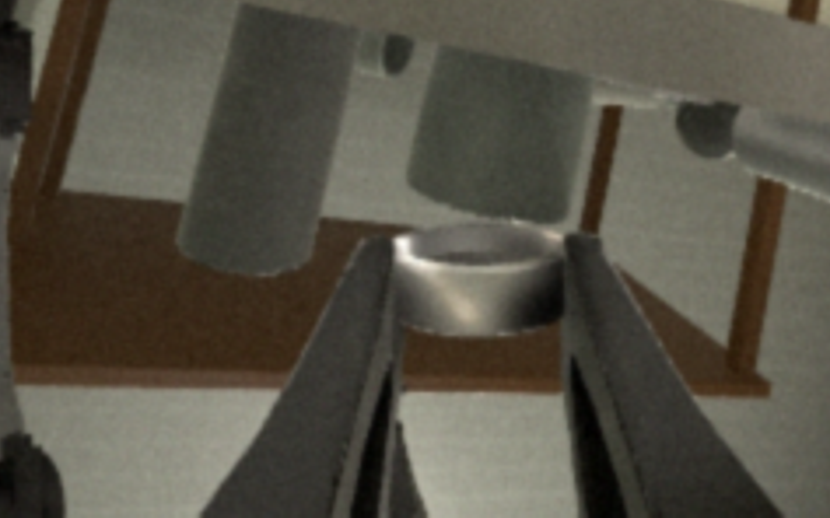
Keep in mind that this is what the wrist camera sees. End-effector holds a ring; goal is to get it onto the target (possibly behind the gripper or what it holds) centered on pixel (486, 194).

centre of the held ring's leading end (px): (478, 242)
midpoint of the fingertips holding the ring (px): (478, 263)
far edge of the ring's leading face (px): (484, 221)
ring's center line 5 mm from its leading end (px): (479, 279)
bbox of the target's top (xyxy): [404, 168, 569, 225]
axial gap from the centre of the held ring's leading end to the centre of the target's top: 5.1 mm
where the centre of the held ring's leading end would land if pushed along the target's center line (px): (486, 207)

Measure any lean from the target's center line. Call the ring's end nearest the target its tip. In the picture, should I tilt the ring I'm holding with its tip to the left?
No

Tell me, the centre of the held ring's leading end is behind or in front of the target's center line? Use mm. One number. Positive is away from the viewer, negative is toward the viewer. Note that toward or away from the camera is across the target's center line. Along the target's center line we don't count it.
-7.4

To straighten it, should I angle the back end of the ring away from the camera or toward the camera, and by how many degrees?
Away from the camera, 2.8 degrees

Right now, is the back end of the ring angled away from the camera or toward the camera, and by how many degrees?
Toward the camera, 2.8 degrees
